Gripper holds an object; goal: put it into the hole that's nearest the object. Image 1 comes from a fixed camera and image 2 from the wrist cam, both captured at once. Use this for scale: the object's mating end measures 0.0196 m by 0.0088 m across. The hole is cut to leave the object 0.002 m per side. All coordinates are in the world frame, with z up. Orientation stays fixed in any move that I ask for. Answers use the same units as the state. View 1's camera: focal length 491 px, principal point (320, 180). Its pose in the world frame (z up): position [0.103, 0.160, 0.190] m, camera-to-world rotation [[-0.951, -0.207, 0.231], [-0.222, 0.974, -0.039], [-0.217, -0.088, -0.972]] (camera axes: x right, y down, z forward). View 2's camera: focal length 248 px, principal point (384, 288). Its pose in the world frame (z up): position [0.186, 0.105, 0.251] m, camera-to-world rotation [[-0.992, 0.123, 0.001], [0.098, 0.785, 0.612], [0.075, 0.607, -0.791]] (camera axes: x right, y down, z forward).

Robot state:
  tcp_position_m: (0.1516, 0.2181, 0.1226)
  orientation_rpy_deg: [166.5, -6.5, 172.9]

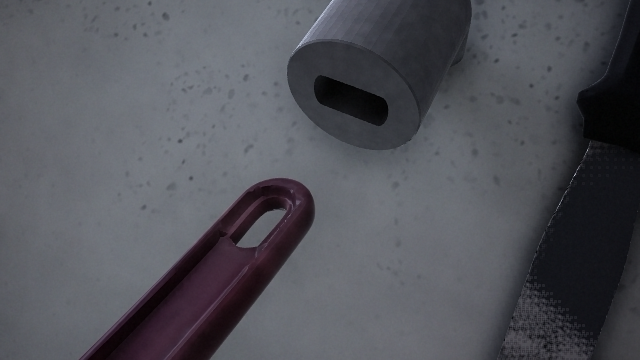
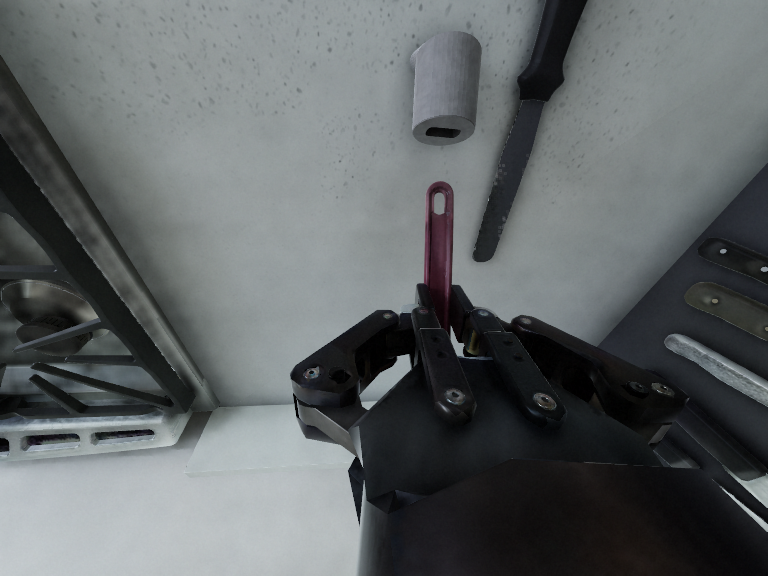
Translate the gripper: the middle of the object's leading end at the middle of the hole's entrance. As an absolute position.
(0.1463, 0.1896, 0.1062)
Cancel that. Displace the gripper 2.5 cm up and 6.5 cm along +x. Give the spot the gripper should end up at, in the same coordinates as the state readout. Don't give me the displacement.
(0.2166, 0.2181, 0.1476)
